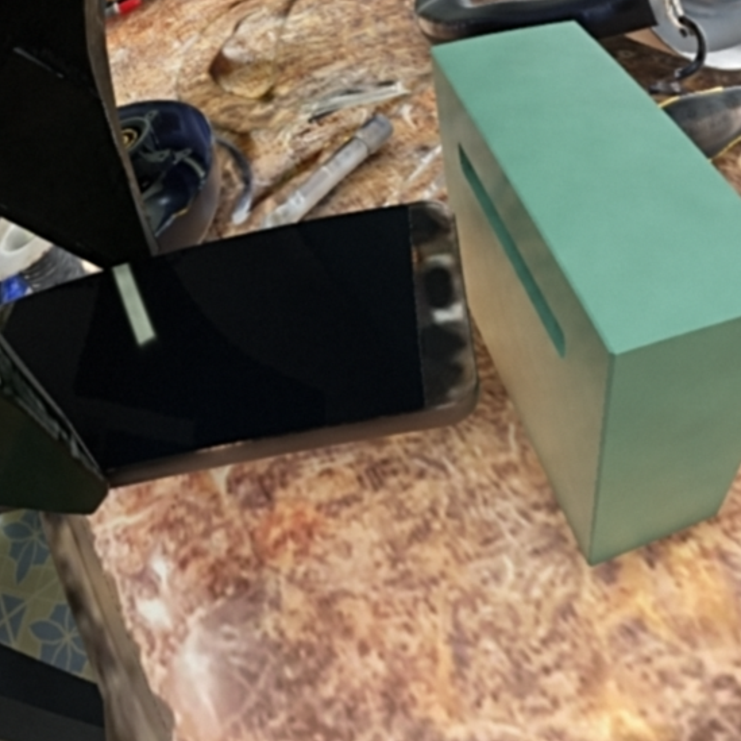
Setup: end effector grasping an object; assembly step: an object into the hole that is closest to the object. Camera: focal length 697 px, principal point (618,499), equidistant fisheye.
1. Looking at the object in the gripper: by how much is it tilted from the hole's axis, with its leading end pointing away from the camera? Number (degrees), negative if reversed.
-6.9

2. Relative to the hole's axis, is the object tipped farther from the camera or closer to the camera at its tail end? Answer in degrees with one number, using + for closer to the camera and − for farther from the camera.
-6.9

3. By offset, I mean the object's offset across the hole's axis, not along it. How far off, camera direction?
10.6 mm too far from the camera.

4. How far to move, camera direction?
10.6 mm toward the camera.

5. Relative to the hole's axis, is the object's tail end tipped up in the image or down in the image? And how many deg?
9.4° up

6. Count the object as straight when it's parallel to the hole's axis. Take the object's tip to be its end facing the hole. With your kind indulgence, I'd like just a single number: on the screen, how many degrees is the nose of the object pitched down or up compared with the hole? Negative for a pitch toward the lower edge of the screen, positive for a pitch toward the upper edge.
-9.4°

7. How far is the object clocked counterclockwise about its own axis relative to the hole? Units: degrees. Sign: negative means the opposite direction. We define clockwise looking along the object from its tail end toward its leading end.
1.0

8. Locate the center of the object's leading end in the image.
(466,294)

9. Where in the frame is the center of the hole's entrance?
(503,236)

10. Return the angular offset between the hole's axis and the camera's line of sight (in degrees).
77.8

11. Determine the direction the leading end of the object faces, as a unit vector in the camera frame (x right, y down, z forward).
[0.97, -0.16, 0.20]

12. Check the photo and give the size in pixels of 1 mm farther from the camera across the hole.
0.9

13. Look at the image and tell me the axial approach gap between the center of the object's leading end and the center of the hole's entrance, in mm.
10.5

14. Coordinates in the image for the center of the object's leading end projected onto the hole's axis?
(459,249)

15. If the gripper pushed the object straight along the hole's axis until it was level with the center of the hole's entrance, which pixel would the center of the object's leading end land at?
(507,282)

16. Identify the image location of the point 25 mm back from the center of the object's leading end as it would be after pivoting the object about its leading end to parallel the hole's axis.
(366,327)

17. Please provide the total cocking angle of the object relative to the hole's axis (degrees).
11.6
